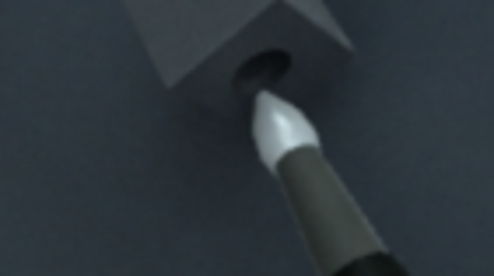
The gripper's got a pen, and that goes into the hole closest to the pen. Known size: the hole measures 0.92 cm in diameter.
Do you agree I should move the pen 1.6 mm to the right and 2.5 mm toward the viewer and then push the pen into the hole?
Not yet. Tilt the pen's back end 10 degrees away from the viewer, pivoting on its leading end. Then make that move, and guide it straight in.
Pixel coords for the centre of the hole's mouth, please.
(261, 72)
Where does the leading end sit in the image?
(262, 96)
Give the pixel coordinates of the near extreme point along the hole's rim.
(252, 56)
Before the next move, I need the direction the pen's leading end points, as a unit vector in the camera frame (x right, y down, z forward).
[-0.38, -0.64, 0.67]
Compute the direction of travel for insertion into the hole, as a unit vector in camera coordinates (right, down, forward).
[-0.44, -0.73, 0.52]
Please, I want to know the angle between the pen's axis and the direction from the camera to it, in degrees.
49
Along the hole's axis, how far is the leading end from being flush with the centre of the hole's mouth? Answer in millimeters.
2.0 mm
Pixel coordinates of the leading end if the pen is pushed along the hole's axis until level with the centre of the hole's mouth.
(256, 85)
